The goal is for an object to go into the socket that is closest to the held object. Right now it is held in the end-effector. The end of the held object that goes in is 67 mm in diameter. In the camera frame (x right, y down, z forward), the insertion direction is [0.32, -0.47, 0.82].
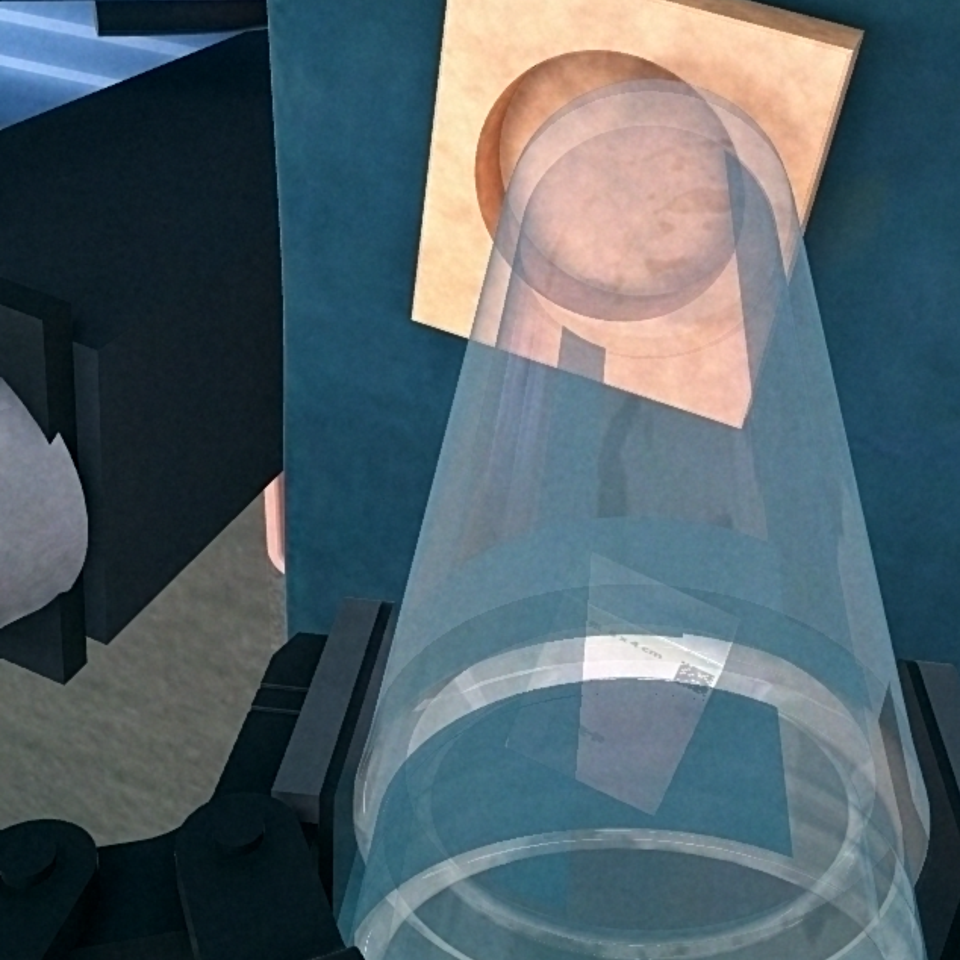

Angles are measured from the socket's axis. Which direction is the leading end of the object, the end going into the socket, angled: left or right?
left
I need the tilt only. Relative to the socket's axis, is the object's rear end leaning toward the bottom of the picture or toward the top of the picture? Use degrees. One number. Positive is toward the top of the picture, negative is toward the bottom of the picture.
-4
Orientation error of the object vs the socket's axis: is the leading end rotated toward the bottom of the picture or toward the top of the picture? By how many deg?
4° up
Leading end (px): (648, 215)
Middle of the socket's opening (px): (605, 193)
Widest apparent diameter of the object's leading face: 283 px
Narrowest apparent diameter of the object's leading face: 258 px
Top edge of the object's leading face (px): (652, 77)
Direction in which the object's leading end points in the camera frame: [0.05, -0.55, 0.83]
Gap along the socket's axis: 11 mm
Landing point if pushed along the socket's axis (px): (661, 199)
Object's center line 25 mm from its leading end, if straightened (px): (616, 254)
